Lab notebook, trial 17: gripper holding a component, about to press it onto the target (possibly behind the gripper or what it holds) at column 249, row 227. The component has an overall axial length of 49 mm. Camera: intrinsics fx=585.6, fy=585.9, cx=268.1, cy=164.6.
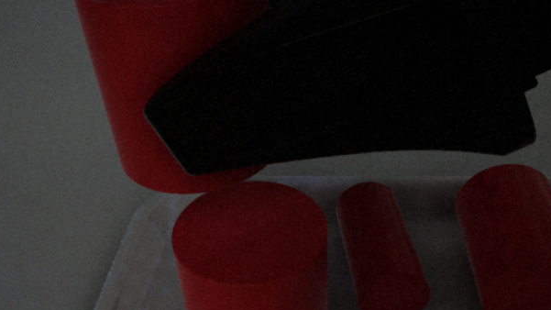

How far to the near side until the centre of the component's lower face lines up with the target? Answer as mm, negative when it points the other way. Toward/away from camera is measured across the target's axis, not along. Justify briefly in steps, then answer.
Lower end at (201, 144), target at (249, 227)
Gap along the axis ≈ 22.5 mm
Pushed straight on, it lands at (210, 206)
Its miss has a component of 25.6 px to the far side
Scale that way ≈ 2.19 px/mm
Offset = 25.6 / 2.19 = 11.7 mm
So: 11.7
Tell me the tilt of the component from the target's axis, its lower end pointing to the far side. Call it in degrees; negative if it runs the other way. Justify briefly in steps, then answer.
Lower end at (201, 144)
30 mm back along its center line: (182, 45)
If it were straight, that would be at (186, 45)
The difference has a component of 0.1 px to the near side
At about 1.61 px/mm, that's 0.1 / 1.61 = 0.1 mm
Its top leans asin(0.1 / 30) = 0° that way
So: 0
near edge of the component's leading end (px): (204, 193)
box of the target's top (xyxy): [170, 180, 326, 285]
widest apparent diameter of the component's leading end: 162 px
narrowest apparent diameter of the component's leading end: 88 px
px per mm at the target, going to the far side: 2.3
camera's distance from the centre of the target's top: 17.0 cm
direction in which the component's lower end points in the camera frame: [0.09, 0.81, 0.58]
